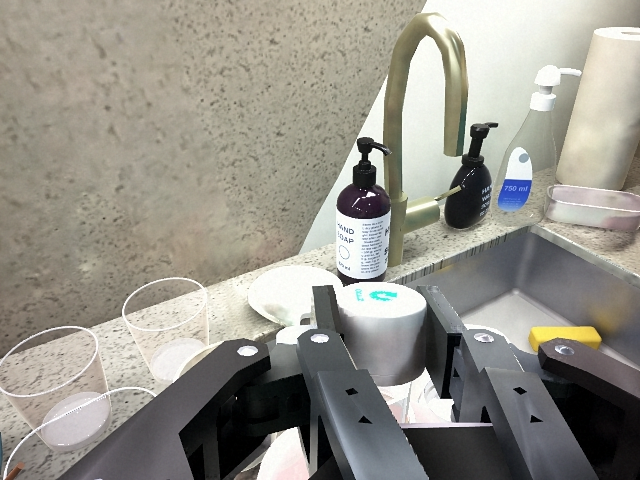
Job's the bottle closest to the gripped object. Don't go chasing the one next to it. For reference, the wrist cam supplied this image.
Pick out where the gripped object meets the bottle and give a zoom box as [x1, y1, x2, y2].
[250, 270, 450, 470]
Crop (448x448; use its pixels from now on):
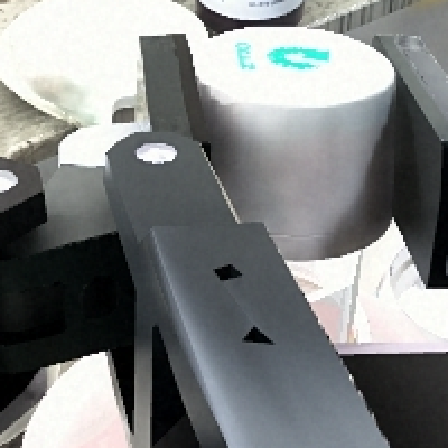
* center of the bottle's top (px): (278, 238)
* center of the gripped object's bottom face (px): (283, 202)
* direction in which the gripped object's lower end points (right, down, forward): [-0.03, 0.96, 0.27]
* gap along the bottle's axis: 0.0085 m
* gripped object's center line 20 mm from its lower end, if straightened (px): (289, 103)
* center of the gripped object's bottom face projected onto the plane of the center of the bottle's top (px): (281, 240)
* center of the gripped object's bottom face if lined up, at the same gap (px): (281, 199)

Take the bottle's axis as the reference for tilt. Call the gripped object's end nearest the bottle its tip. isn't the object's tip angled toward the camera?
yes

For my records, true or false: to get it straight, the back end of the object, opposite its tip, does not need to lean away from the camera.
True
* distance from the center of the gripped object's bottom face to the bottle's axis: 0.0007 m
